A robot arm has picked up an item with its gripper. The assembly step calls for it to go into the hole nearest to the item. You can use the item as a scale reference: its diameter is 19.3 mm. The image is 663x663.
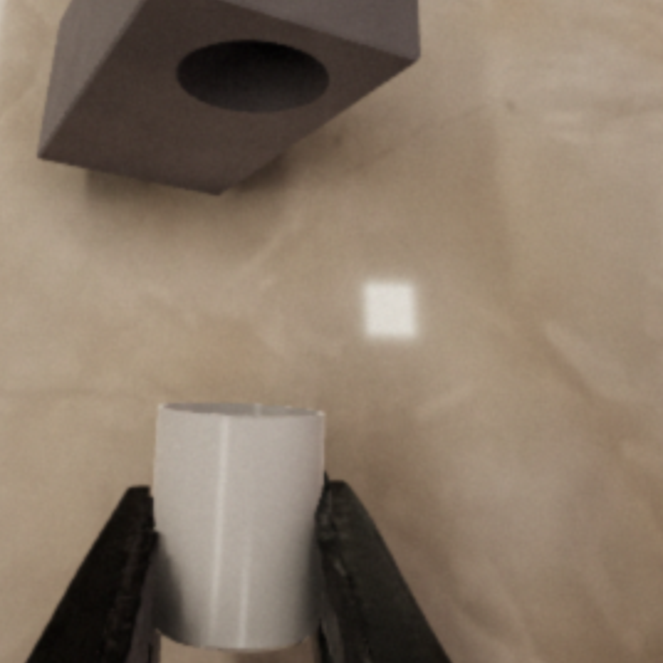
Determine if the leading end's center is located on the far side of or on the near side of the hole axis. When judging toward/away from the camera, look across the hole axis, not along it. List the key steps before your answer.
Leading end at [241, 409], hole at [252, 79]
Gap along the axis ≈ 42.5 mm
Pushed straight in, it lands at [257, 85]
Its miss has a component of 5.1 px to the far side
Scale that way ≈ 3.38 px/mm
Offset = 5.1 / 3.38 = 1.5 mm
Answer: Far side
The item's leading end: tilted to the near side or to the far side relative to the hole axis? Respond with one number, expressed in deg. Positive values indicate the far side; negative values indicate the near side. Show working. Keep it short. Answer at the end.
If it were straight, the item would be seen about 86° from end-on
It's seen about 94° from end-on
Its back end leans 94 - 86 = 8° to the far side, so its leading end points to the near side
Answer: -8
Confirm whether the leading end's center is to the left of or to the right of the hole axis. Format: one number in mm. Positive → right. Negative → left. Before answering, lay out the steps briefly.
Leading end at [241, 409], hole at [252, 79]
Gap along the axis ≈ 42.5 mm
Pushed straight in, it lands at [257, 85]
Its miss has a component of 5.5 px right
Scale that way ≈ 7.27 px/mm
Offset = 5.5 / 7.27 = 0.8 mm
Answer: 0.8
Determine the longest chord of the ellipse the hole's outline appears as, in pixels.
153 px
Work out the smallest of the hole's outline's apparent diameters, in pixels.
72 px
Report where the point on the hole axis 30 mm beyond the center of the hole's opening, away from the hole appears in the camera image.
[240, 298]
